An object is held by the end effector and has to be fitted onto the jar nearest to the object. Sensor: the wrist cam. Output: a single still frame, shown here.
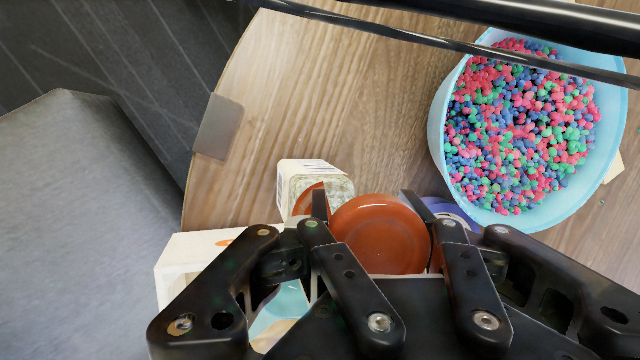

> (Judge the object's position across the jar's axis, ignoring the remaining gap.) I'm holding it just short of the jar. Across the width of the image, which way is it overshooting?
To the right.
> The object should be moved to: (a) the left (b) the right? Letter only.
a
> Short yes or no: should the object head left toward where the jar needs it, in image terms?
Yes
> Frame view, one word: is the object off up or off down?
up
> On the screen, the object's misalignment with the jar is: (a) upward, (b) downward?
(a) upward
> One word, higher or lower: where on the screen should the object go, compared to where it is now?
lower
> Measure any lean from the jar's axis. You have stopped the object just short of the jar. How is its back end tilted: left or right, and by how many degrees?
Left, 12°
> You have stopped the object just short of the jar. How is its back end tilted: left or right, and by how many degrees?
Left, 12°
